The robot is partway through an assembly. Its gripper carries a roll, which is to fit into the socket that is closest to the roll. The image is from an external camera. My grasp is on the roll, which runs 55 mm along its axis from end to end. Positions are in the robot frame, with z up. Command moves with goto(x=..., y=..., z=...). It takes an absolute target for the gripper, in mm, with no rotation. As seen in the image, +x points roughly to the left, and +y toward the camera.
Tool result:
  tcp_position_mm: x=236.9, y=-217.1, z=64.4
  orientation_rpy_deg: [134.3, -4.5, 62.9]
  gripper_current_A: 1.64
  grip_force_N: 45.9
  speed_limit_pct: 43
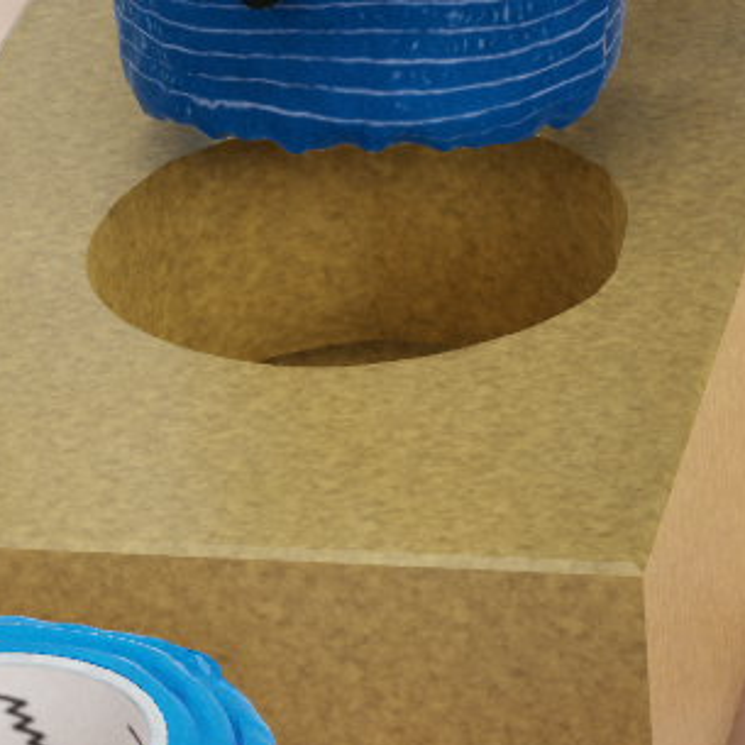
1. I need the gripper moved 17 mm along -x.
goto(x=219.9, y=-217.1, z=64.4)
